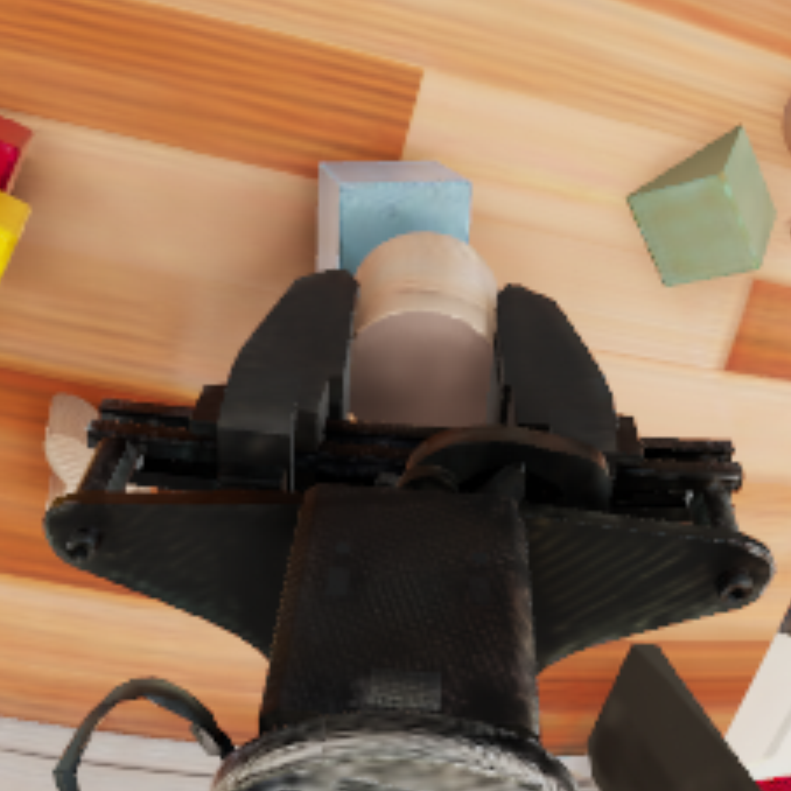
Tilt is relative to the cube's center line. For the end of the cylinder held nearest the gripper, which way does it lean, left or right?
left
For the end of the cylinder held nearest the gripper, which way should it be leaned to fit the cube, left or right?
right
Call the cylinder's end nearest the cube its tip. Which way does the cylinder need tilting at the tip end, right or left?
Left
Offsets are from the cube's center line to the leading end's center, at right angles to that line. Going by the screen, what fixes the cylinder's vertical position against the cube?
Bring it higher
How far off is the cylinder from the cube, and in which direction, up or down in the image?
4 mm down
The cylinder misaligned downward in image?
Yes
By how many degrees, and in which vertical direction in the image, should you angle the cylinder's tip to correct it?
11.4° down
